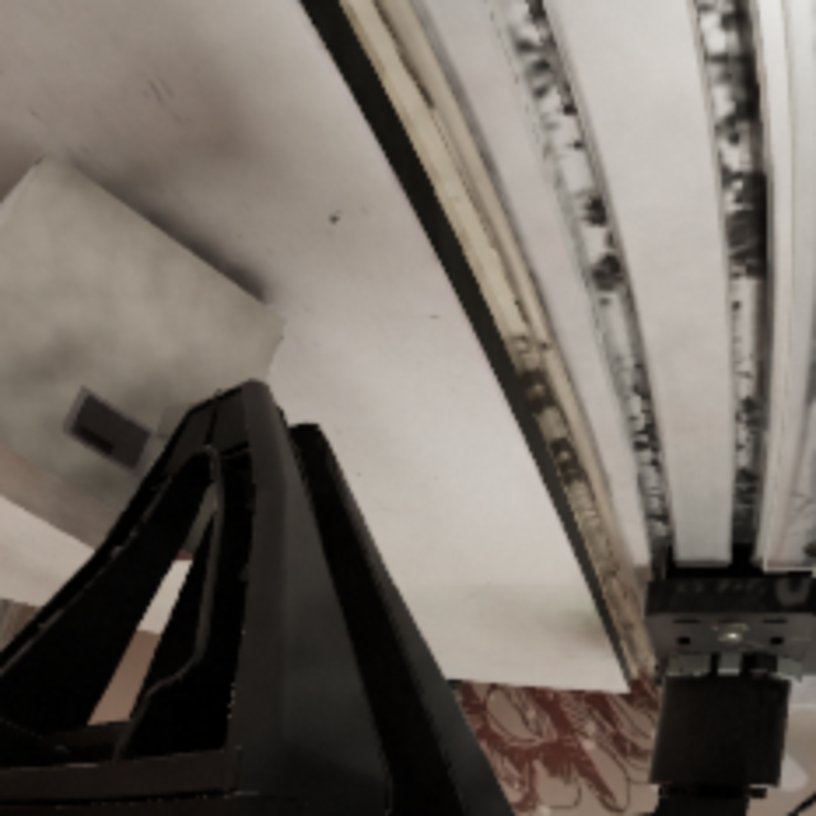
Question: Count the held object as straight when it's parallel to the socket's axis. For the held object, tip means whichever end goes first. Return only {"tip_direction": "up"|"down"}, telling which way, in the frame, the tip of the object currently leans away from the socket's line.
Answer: {"tip_direction": "up"}
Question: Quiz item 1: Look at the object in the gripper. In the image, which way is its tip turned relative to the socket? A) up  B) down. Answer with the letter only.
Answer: A
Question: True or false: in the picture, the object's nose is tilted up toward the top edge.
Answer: True
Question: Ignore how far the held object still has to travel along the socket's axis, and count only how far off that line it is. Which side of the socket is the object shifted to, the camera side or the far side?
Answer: The far side, 6.5 mm.
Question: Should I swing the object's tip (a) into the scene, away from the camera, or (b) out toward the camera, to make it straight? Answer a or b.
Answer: a
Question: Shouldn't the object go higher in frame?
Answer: Yes
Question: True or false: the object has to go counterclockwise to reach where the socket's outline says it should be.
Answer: False.
